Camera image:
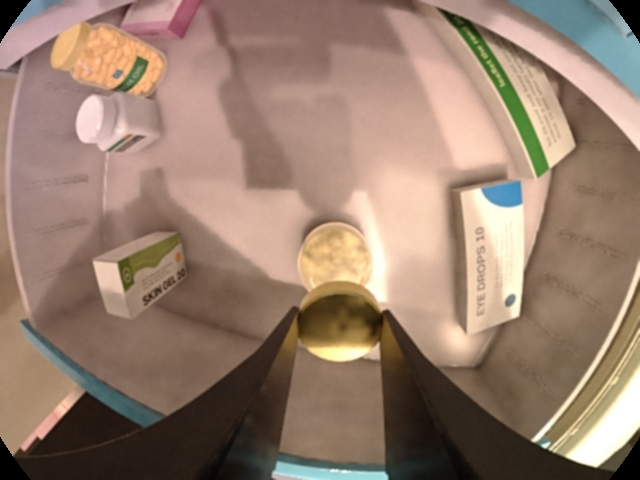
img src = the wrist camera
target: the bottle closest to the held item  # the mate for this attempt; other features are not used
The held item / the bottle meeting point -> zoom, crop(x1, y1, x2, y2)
crop(280, 230, 440, 390)
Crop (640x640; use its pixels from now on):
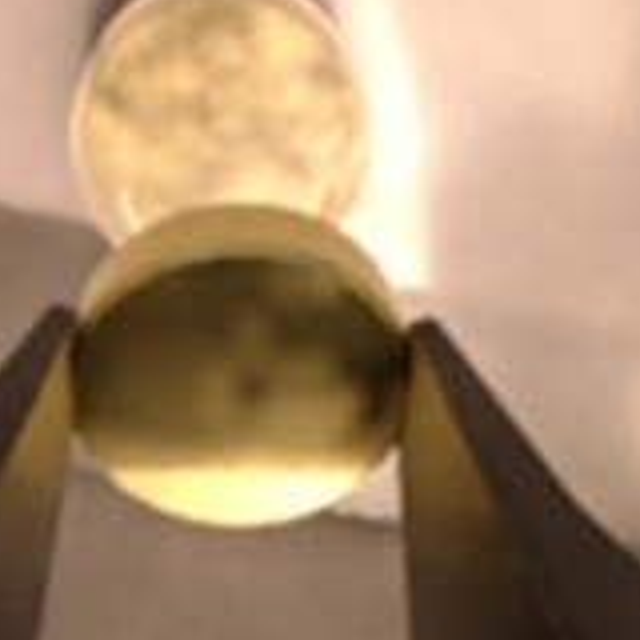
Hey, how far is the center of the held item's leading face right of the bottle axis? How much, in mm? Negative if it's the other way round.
2.1
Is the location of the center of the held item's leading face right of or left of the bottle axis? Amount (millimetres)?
right, 2.1 mm
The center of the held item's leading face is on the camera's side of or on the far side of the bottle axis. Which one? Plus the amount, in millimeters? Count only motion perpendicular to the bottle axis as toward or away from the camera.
far side, 4.8 mm
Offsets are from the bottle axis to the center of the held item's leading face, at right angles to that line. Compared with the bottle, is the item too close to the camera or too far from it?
Too far
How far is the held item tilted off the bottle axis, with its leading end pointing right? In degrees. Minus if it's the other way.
0.5
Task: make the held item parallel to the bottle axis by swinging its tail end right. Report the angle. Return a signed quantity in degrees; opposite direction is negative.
0.5
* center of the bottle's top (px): (221, 208)
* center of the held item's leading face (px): (239, 349)
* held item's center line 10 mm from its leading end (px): (239, 401)
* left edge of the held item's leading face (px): (75, 348)
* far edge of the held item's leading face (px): (239, 474)
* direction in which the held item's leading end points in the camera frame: [0.07, -0.28, 0.96]
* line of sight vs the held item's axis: 33.4°
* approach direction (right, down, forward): [0.06, -0.26, 0.96]
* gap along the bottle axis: 28.2 mm
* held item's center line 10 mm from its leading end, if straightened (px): (240, 399)
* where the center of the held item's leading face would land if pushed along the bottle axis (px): (237, 240)
